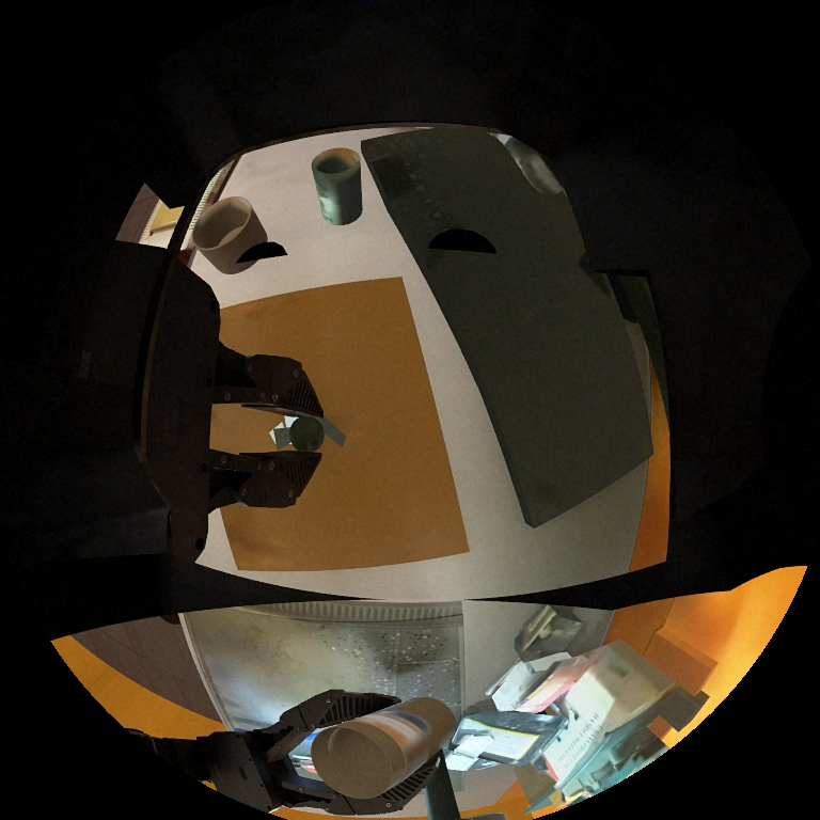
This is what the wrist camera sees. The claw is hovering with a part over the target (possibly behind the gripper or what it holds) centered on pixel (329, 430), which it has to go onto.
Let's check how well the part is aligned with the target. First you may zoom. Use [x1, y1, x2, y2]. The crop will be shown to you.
[240, 380, 350, 490]
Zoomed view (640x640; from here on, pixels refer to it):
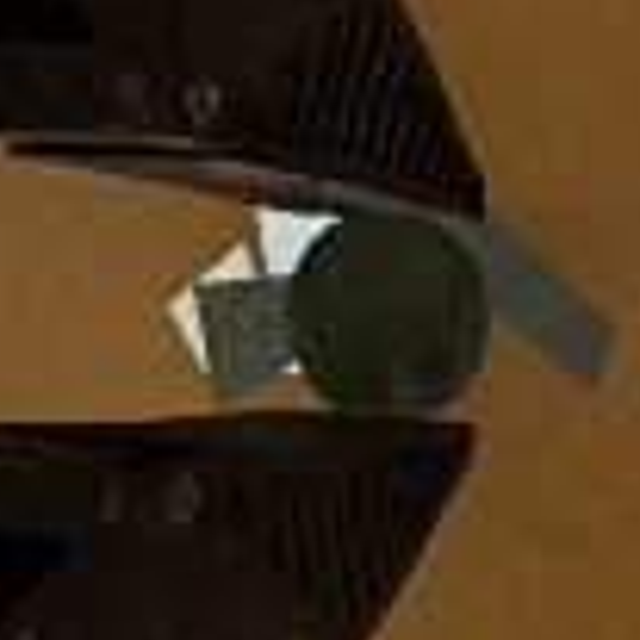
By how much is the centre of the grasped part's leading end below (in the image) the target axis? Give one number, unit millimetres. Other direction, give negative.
2.9
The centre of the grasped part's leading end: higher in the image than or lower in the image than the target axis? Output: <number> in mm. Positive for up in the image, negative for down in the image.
-2.9
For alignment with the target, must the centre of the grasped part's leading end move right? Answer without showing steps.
Yes
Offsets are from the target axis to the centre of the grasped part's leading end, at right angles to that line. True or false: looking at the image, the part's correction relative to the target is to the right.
True
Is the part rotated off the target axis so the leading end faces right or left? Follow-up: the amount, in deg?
Hard to tell from this view: probably between 4.0° left and 24.0° right. I'd look again from closer, or from another side.
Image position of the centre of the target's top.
(520, 291)
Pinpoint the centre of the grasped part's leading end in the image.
(398, 314)
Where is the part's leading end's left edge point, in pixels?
(311, 310)
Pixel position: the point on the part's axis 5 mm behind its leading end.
(379, 317)
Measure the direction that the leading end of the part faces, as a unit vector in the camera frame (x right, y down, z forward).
[0.16, -0.01, 0.99]
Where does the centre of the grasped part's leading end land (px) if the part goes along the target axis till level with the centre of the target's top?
(412, 312)
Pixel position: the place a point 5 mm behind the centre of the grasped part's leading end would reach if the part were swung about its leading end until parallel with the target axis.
(388, 315)
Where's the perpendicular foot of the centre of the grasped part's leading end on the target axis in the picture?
(509, 292)
